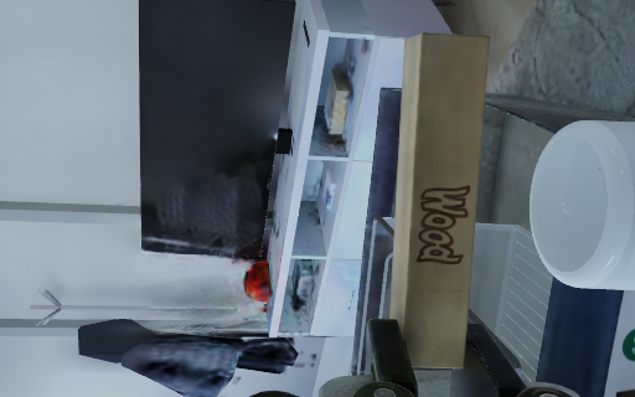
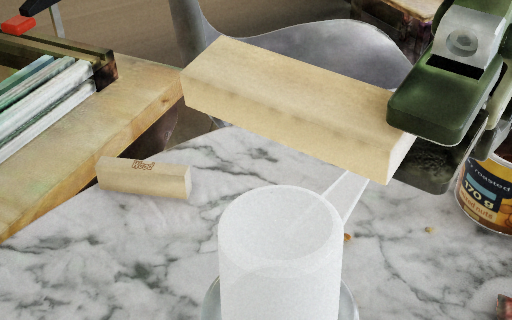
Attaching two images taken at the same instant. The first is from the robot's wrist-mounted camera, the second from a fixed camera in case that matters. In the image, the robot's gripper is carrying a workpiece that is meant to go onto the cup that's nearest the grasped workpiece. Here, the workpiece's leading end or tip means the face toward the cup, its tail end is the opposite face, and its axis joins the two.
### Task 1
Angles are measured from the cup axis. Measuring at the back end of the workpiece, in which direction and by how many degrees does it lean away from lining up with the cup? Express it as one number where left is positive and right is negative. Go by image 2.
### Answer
+2.2°
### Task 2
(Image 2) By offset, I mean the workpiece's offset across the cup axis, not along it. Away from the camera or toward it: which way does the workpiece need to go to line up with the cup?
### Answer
toward
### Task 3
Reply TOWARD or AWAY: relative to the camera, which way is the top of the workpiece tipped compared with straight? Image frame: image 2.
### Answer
TOWARD
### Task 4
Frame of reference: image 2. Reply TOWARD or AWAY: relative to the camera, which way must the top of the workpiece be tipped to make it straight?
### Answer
AWAY
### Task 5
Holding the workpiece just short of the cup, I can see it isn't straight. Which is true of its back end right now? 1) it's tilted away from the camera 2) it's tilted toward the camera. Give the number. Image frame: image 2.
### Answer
2
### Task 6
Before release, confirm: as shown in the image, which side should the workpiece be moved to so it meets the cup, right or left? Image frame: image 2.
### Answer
Left
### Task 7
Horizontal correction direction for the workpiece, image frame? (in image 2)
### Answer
left
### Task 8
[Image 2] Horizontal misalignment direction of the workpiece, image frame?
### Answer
right
